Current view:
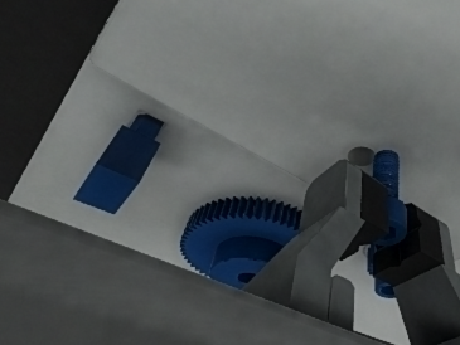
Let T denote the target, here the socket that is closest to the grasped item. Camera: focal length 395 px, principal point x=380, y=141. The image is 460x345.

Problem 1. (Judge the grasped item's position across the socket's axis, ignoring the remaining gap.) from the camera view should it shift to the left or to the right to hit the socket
to the left
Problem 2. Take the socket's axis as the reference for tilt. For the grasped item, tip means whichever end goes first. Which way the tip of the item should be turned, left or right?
It should be turned to the left.
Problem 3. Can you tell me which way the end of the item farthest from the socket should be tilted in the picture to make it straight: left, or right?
Right
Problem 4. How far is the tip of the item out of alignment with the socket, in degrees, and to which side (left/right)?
4 degrees, right
